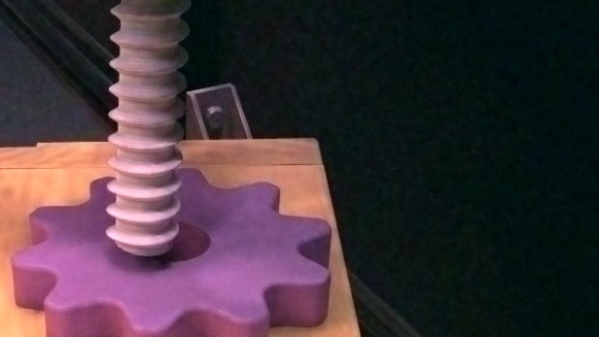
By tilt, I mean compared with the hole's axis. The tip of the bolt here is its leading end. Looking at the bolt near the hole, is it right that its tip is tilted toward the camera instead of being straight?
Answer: Yes

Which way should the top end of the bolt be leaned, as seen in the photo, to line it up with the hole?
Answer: Left

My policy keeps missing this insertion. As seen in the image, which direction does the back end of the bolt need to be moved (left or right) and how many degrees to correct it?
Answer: Left, 3 degrees

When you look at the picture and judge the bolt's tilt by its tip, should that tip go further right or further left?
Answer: The tip should go further right.

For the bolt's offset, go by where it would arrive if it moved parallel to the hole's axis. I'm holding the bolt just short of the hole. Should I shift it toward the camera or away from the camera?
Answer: I should shift it away from the camera.

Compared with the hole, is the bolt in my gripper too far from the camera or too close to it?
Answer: It's too close to the camera.

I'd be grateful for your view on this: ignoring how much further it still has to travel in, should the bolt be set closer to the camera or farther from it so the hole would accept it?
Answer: farther

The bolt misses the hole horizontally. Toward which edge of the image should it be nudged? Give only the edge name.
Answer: right

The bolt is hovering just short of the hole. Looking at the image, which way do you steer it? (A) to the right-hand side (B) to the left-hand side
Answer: A
